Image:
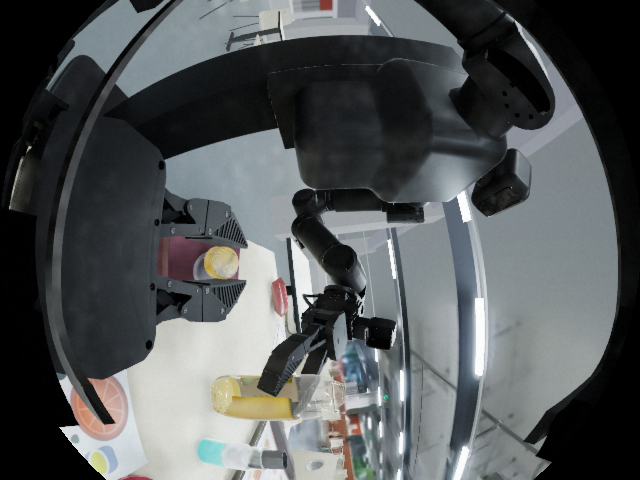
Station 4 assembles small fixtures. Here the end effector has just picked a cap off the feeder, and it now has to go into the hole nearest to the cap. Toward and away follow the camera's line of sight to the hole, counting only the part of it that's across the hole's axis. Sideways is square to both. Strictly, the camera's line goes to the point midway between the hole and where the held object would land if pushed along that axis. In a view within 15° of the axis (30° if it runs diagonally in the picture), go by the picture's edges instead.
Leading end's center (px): x=217, y=262
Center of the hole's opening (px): x=210, y=270
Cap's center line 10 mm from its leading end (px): x=222, y=262
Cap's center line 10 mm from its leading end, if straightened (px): x=221, y=264
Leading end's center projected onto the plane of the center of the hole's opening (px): x=210, y=259

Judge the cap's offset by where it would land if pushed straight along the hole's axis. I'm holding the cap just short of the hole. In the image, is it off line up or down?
up

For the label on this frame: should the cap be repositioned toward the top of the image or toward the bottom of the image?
Bottom

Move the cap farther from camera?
Yes

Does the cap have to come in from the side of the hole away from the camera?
No

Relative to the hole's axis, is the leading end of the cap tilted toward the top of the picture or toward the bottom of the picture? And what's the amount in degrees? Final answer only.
Down, 10°

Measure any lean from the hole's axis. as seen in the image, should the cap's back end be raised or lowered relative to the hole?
it should be lowered.

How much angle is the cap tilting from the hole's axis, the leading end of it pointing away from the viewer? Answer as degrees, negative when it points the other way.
-1
